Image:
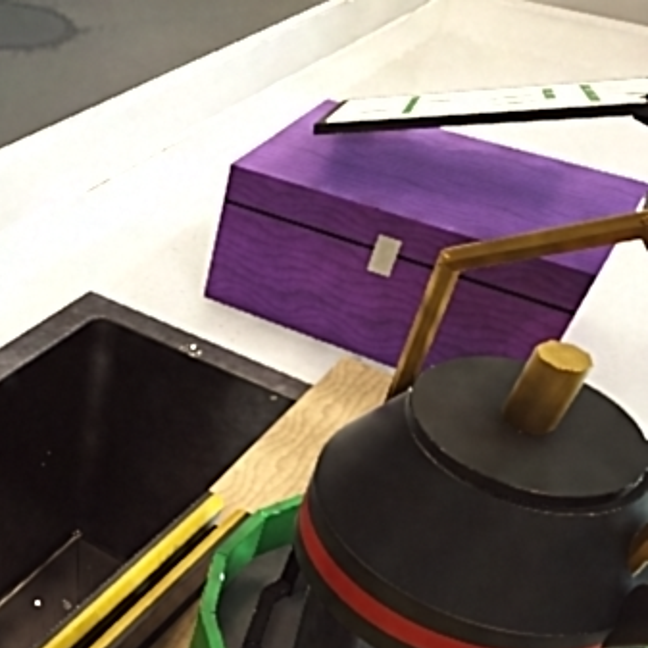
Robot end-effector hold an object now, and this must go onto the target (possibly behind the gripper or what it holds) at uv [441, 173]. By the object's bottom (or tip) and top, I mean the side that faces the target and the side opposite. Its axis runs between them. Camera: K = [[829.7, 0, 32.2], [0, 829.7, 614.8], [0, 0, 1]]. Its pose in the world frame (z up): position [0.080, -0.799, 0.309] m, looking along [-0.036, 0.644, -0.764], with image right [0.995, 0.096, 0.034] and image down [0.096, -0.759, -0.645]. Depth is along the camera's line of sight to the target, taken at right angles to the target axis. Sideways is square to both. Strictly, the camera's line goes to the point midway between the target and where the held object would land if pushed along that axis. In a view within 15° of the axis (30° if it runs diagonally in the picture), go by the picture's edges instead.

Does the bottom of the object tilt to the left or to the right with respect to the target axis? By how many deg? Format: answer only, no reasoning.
Right, 13°
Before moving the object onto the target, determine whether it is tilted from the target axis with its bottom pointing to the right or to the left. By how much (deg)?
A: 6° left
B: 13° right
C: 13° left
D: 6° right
B
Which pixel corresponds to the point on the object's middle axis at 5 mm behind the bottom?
[496, 101]
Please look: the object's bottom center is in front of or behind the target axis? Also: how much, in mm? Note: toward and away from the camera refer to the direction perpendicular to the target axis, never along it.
Can't tell exactly from this view: probably between 11 mm in front and 3 mm behind. I'd look again from closer, or from another side.
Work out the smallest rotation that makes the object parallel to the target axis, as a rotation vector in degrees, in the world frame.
[14, 9, 0]
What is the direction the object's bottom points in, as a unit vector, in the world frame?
[0.16, -0.24, -0.96]
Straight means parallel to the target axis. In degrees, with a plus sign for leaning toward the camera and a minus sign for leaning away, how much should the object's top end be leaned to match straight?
+10°
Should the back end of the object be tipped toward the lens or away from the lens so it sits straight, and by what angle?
Toward the lens, 10°
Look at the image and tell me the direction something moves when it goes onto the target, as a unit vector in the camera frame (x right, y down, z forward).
[-0.03, 0.64, 0.76]
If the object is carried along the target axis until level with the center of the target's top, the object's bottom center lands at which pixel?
[464, 183]
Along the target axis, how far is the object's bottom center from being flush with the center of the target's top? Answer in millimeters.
41 mm
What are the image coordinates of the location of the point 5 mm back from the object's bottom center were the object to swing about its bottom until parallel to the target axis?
[498, 101]
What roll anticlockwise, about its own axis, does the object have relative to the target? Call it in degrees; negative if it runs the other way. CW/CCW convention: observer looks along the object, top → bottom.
12
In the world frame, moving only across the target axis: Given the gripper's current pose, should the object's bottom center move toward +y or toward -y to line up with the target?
+y
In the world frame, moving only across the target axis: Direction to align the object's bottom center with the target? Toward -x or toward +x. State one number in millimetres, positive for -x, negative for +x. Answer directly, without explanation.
12
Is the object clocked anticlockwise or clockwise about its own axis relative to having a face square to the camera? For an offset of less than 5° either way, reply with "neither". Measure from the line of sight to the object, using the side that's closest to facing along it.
neither
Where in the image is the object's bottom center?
[494, 110]
